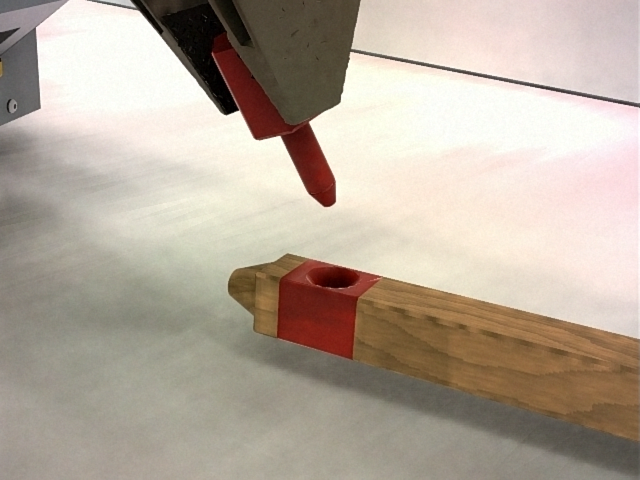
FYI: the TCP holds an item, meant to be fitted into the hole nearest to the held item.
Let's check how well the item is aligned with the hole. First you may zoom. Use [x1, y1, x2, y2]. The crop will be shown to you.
[180, 70, 410, 300]
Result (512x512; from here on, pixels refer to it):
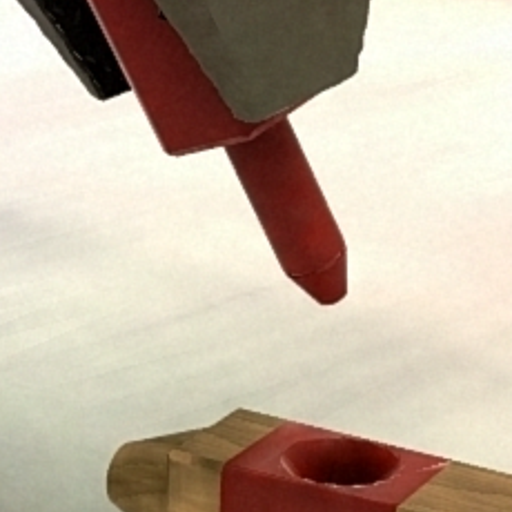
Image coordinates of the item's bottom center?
[334, 299]
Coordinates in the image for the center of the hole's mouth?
[340, 461]
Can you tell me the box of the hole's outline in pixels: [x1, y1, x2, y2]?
[287, 440, 394, 483]
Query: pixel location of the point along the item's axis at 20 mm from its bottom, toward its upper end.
[254, 129]
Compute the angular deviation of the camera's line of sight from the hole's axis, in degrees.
67°
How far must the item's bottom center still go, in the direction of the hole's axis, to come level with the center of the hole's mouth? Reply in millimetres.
18.8 mm
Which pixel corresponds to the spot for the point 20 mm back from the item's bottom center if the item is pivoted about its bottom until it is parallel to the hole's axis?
[346, 107]
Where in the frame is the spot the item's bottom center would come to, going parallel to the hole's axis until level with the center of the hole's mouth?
[323, 467]
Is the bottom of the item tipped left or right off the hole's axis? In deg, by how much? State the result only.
Right, 26°
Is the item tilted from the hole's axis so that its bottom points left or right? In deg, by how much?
Right, 26°
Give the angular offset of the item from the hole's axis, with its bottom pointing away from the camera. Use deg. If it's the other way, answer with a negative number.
8
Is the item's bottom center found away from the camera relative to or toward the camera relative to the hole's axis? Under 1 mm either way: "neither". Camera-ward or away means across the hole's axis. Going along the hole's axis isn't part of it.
Toward
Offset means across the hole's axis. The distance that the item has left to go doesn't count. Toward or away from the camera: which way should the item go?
Away from the camera
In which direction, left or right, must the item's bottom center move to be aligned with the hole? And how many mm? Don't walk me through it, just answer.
Right, 1.7 mm
